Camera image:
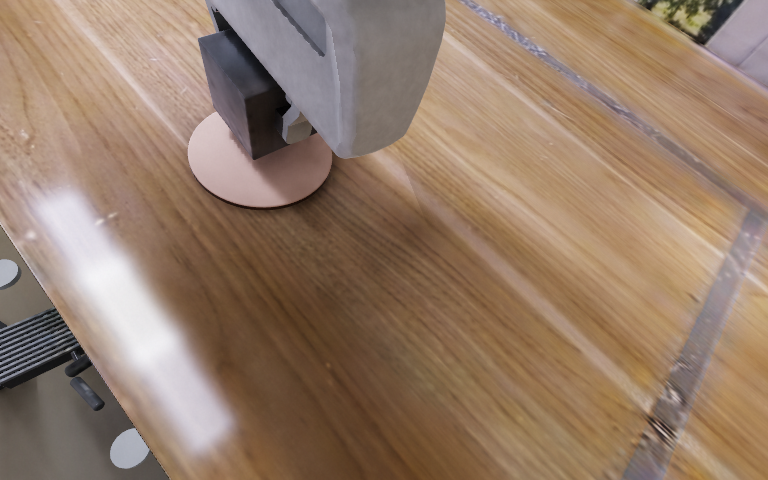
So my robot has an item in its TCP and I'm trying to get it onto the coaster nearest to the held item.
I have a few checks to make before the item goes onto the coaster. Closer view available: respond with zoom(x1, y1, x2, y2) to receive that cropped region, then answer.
zoom(140, 10, 390, 260)
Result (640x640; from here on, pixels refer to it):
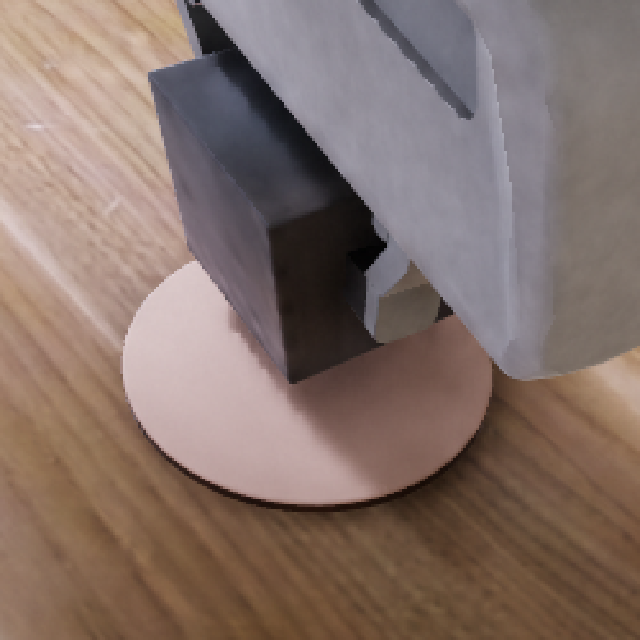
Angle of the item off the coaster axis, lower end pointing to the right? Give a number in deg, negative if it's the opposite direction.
+1
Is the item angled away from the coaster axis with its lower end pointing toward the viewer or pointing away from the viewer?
away
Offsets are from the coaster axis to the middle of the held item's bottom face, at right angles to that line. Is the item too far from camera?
Yes
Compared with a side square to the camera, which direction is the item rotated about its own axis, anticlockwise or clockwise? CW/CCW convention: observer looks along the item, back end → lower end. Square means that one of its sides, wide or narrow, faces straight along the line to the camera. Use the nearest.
anticlockwise
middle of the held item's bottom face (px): [331, 279]
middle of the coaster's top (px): [315, 358]
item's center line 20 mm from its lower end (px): [327, 223]
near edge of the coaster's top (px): [321, 505]
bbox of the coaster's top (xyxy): [121, 234, 493, 504]
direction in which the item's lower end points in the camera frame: [-0.20, 0.45, 0.87]
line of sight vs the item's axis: 43°
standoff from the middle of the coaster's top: 16.1 mm
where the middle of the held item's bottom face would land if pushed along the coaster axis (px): [333, 322]
